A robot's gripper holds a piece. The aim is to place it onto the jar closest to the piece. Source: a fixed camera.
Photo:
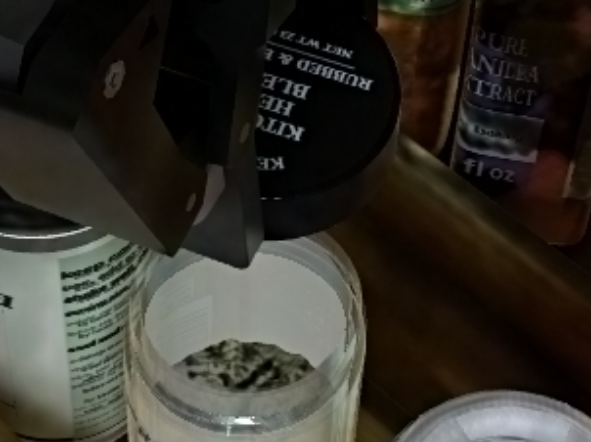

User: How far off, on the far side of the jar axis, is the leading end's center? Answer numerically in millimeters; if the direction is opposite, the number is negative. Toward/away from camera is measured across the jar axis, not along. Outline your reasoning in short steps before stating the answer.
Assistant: Leading end at (267, 128), jar at (246, 298)
Gap along the axis ≈ 24.2 mm
Pushed straight on, it lands at (264, 208)
Its miss has a component of 90.2 px farther from the camera
Scale that way ≈ 4.16 px/mm
Offset = 90.2 / 4.16 = 21.7 mm
Answer: +21.7
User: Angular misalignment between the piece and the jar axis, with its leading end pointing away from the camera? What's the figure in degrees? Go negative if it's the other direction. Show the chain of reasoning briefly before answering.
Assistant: Leading end at (267, 128)
10 mm back along its center line: (268, 98)
If it were straight, that would be at (269, 93)
The difference has a component of 5.0 px closer to the camera
At about 4.05 px/mm, that's 5.0 / 4.05 = 1.2 mm
Its upper end leans asin(1.2 / 10) = 7° that way, so its leading end points farther from the camera
Answer: +7
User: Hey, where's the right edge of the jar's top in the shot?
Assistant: (363, 300)
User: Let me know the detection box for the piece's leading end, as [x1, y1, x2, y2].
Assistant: [135, 24, 397, 242]
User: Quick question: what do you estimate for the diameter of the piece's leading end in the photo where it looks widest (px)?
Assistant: 262 px
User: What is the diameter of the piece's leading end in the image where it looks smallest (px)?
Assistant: 216 px
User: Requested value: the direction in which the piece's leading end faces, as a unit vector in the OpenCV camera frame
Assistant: [-0.11, 0.59, 0.80]
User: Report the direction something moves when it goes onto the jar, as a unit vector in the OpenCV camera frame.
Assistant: [-0.11, 0.68, 0.72]
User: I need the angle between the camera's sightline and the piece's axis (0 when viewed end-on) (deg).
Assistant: 34°
